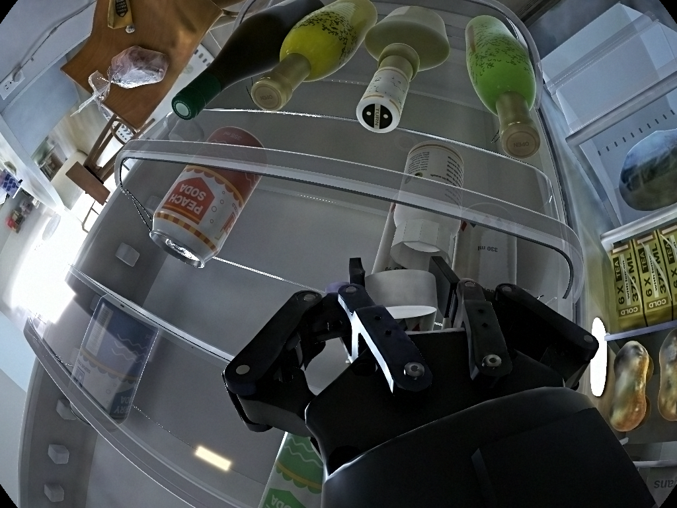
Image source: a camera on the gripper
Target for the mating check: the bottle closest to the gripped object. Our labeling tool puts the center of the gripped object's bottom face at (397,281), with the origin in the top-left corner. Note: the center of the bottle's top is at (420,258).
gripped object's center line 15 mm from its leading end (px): (399,306)
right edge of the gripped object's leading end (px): (434,278)
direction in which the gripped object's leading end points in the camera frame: [0.00, -0.93, 0.37]
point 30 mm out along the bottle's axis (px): (409,304)
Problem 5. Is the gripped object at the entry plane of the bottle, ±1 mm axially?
no
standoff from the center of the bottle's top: 1.78 cm
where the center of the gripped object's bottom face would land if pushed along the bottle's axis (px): (403,255)
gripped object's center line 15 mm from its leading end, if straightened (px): (391,305)
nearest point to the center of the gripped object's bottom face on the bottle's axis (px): (414,285)
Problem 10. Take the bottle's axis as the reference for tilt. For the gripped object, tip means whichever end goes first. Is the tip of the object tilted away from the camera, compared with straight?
No
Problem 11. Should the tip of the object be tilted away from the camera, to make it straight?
Yes
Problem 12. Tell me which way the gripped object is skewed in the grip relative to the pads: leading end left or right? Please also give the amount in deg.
right, 1 degree
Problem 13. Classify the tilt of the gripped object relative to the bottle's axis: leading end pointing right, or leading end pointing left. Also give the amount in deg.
left, 17 degrees
